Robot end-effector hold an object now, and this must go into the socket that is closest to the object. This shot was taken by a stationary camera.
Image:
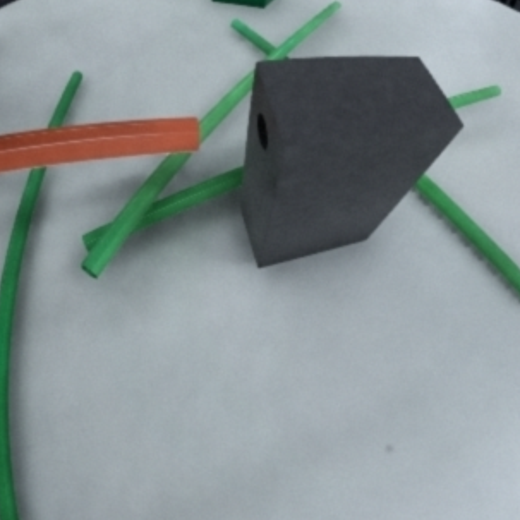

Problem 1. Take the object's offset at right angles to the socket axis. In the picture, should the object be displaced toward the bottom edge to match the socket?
Yes

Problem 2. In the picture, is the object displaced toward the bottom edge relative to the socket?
No

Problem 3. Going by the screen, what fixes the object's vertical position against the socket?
Bring it lower

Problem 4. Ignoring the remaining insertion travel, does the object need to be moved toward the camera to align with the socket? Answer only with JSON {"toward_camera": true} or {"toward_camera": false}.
{"toward_camera": true}

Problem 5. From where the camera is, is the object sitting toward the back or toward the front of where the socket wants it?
back

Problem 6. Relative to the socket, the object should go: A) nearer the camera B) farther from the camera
A

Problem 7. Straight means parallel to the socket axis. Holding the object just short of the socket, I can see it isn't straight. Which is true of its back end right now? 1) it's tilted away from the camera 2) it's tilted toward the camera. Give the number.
2

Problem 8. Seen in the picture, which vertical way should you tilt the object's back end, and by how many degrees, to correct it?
Down, 7°

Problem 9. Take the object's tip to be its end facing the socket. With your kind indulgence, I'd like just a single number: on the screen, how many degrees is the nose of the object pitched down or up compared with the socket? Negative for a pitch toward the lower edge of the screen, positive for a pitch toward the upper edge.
-7°

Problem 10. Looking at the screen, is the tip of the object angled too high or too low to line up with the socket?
Too low
